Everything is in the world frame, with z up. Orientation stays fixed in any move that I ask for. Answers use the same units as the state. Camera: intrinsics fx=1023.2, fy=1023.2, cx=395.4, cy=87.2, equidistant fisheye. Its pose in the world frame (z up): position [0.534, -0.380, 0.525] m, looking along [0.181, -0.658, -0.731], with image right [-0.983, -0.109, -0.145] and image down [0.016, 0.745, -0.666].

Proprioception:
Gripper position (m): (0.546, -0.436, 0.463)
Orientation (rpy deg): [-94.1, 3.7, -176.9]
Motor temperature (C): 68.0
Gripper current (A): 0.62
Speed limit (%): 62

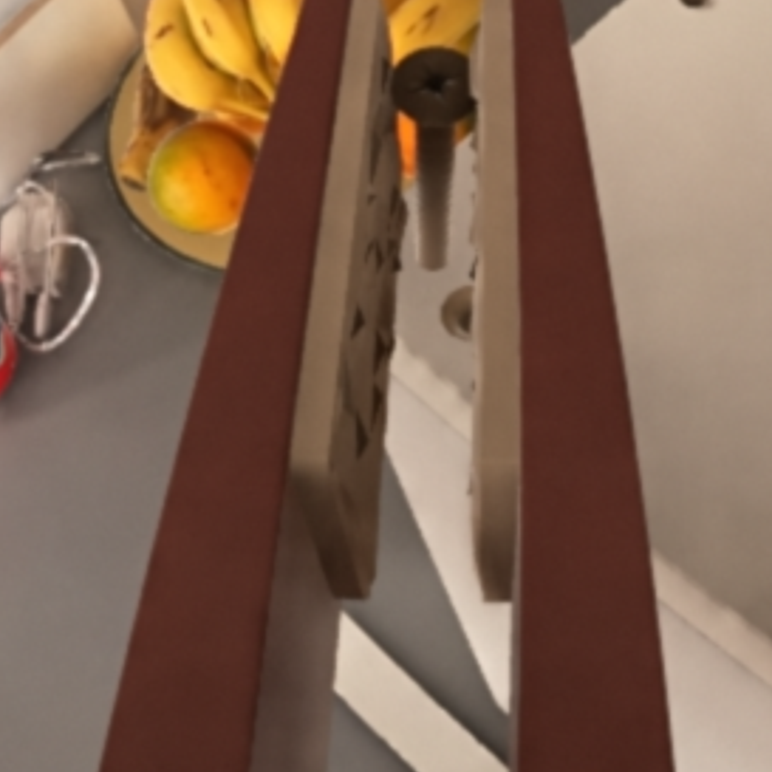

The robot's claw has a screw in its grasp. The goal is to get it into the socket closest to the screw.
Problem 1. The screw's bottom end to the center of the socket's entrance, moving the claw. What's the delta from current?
(-0.003, -0.003, -0.013)
